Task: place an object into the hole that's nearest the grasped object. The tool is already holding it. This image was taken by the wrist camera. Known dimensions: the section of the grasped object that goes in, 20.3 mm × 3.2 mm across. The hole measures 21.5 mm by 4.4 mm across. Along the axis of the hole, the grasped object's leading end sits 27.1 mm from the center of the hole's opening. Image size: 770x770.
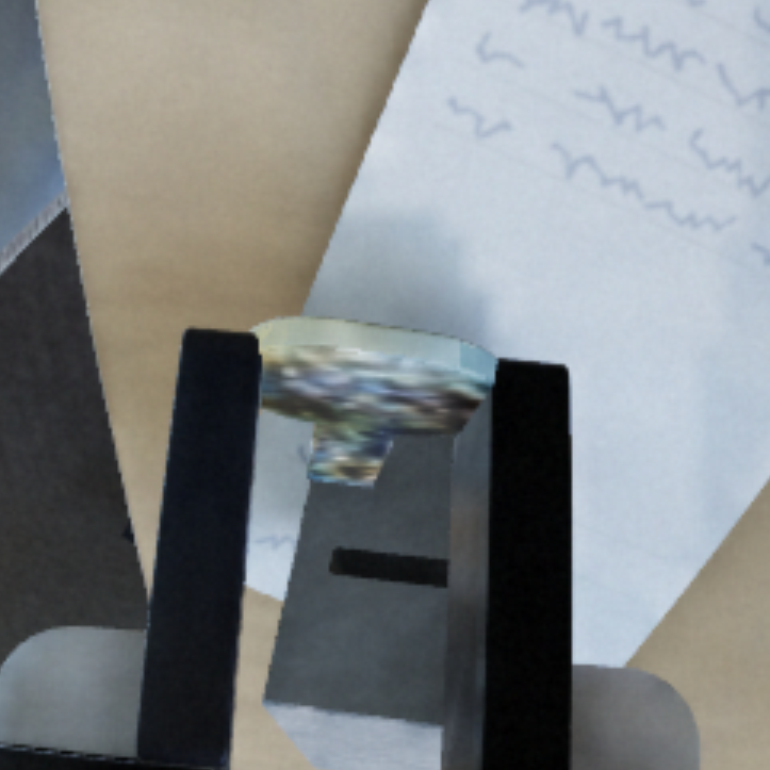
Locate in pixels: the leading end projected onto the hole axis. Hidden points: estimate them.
(381, 489)
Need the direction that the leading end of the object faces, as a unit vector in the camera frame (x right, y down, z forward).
[-0.09, 0.33, 0.94]
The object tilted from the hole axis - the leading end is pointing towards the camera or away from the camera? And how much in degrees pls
18° away
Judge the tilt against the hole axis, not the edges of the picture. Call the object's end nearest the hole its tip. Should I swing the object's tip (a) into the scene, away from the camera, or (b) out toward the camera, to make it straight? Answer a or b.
b
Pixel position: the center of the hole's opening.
(402, 568)
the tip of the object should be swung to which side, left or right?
right
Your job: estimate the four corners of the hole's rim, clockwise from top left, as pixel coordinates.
(333, 546), (477, 562), (473, 590), (328, 573)
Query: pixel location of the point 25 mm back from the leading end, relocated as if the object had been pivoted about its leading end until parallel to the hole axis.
(307, 368)
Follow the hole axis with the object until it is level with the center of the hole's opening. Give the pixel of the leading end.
(367, 552)
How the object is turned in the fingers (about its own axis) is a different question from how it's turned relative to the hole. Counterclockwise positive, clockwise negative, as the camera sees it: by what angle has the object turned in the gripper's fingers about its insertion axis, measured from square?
-3°
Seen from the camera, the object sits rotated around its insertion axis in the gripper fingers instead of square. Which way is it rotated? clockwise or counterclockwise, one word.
clockwise
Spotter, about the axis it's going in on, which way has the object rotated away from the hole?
Counterclockwise
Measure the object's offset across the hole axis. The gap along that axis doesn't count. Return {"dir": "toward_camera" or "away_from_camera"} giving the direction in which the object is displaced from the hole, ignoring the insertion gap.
{"dir": "away_from_camera"}
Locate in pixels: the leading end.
(340, 471)
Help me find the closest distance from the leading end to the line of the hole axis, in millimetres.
5.9
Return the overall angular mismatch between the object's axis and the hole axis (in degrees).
19
